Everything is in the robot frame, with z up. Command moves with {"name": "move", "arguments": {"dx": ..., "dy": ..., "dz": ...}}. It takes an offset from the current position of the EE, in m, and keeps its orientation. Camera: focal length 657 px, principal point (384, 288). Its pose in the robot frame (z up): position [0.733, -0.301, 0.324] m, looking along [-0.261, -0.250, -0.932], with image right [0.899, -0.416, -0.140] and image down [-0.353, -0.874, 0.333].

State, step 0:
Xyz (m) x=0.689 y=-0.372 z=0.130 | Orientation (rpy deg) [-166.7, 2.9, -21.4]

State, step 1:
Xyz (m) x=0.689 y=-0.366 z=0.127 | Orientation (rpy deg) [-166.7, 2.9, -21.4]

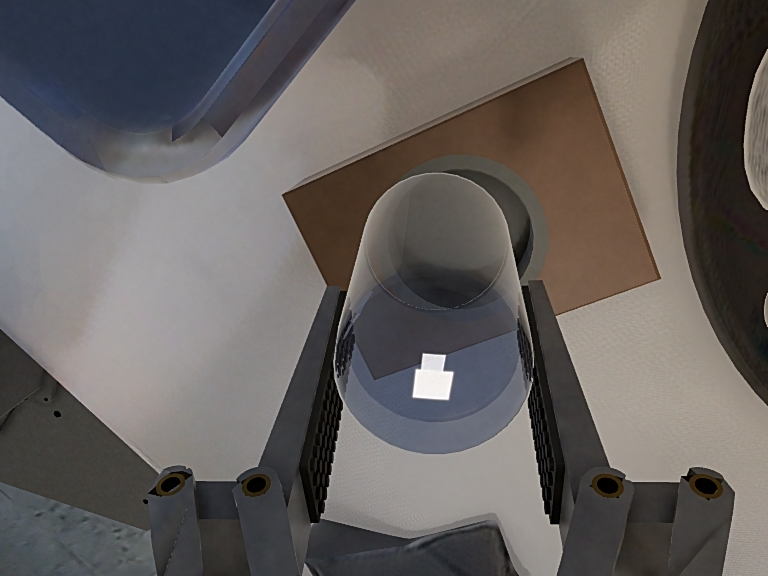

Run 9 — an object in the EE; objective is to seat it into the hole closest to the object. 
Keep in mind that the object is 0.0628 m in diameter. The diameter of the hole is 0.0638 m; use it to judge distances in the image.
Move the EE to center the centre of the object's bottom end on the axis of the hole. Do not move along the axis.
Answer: {"name": "move", "arguments": {"dx": 0.009, "dy": -0.005, "dz": 0.000}}
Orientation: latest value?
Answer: [-166.7, 2.9, -21.4]
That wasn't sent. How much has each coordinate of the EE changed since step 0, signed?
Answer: x=0.000 y=0.006 z=-0.003
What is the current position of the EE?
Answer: x=0.689 y=-0.366 z=0.127
